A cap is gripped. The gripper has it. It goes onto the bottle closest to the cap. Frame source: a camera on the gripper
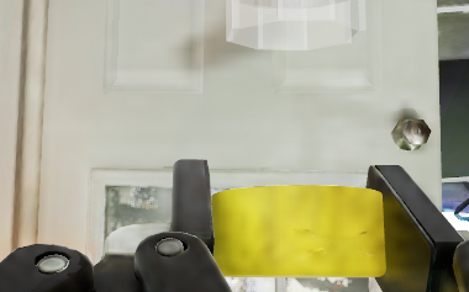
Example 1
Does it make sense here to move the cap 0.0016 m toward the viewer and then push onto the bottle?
Not yet. Tilt the cap's rear end 5° away from the viewer, pivoting on its leading end. Then make that move, and push it straight on.
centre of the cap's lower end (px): (295, 195)
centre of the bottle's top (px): (294, 36)
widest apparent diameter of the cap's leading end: 171 px
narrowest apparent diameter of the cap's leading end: 20 px
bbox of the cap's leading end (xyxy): [211, 184, 381, 204]
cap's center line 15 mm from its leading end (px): (297, 270)
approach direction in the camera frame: [0.02, -0.99, 0.15]
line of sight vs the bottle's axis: 77°
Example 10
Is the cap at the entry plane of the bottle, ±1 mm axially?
no
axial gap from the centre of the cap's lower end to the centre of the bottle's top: 0.0328 m
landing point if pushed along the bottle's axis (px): (294, 38)
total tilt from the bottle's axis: 5°
